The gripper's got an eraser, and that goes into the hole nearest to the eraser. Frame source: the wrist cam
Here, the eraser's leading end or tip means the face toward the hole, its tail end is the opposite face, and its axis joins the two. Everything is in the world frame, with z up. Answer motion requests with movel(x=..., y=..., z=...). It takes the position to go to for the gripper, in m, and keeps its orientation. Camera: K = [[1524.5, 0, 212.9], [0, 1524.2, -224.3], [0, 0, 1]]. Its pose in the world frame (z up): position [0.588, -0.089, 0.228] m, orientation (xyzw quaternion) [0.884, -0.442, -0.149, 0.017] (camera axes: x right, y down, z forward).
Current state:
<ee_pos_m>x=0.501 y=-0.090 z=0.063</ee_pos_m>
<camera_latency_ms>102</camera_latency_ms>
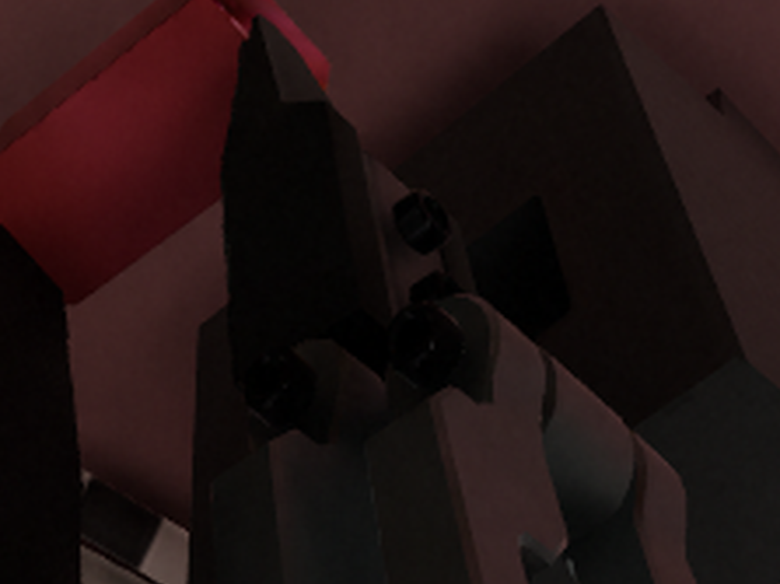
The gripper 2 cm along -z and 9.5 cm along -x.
movel(x=0.406, y=-0.090, z=0.043)
